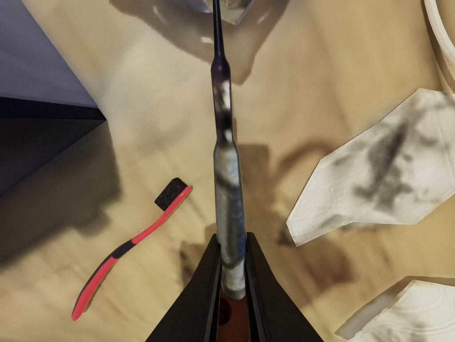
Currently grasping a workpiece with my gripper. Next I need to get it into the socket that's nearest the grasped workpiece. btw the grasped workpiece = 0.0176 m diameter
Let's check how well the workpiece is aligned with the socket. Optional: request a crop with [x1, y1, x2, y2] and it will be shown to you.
[160, 182, 320, 342]
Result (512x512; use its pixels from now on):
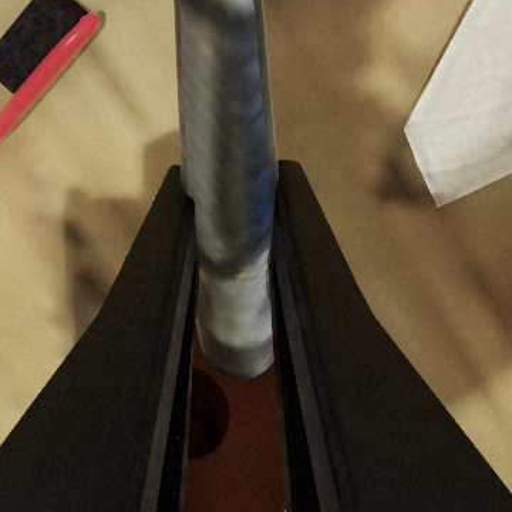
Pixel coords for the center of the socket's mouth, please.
[186, 408]
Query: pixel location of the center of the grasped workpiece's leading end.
[240, 332]
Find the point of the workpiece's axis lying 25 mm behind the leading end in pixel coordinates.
[235, 256]
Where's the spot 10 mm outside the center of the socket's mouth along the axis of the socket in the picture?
[193, 374]
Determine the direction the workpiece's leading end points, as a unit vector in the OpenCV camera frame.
[0.06, 0.88, 0.47]
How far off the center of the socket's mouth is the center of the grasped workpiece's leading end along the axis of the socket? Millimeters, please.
26.1 mm
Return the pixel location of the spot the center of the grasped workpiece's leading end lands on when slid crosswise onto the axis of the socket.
[206, 317]
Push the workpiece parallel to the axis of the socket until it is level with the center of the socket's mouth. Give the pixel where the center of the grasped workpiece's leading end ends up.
[217, 424]
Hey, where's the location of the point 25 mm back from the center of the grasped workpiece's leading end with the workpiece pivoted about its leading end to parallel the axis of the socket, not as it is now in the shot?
[264, 233]
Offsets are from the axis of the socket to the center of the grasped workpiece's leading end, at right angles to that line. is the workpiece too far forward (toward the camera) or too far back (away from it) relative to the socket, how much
too far forward, 0.9 mm
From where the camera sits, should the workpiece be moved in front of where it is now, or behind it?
behind
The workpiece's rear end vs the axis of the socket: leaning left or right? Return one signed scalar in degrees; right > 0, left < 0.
-10
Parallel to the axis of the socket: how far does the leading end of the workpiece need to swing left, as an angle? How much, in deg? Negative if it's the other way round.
10
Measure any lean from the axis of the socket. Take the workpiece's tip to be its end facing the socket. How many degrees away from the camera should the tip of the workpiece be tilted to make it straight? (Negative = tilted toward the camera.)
-16°
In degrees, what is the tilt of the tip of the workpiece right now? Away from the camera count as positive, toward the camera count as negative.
+16°
